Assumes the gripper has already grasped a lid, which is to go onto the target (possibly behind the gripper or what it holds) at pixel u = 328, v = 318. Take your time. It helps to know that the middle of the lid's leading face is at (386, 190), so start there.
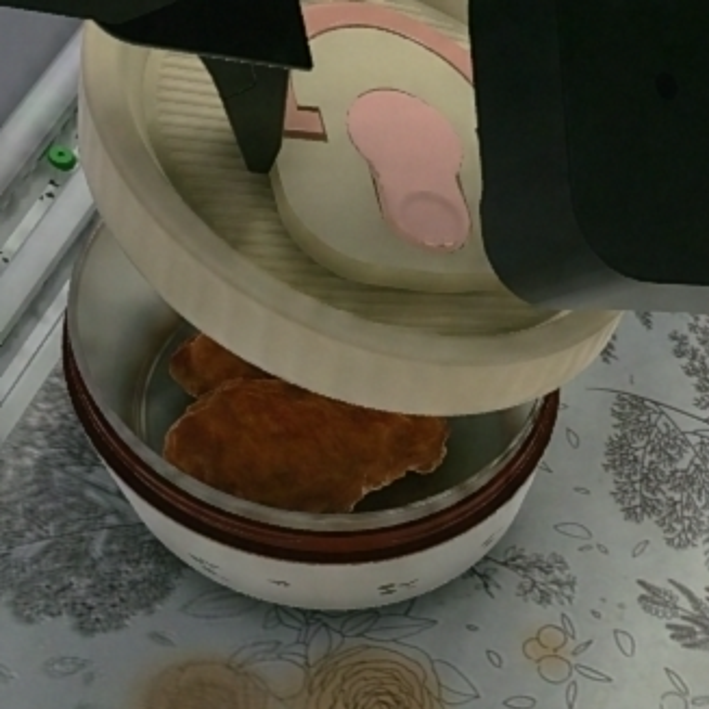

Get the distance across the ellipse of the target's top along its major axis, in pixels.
492 px

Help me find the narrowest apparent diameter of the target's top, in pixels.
379 px

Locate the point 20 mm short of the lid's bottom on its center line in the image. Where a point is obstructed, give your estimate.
(405, 129)

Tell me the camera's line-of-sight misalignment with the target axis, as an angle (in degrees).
33 degrees

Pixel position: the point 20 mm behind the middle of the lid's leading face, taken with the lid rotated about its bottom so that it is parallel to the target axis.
(387, 128)

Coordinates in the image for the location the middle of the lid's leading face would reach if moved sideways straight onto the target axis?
(322, 234)

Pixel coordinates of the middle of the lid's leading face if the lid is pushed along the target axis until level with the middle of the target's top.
(385, 276)

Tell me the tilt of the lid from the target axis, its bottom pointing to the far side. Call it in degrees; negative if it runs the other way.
-3

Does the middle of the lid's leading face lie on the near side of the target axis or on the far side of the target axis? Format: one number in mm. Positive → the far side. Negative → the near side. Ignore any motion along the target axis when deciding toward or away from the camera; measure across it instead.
+13.8

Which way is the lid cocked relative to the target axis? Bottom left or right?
Left

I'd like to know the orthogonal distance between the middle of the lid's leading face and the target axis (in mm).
19.4 mm
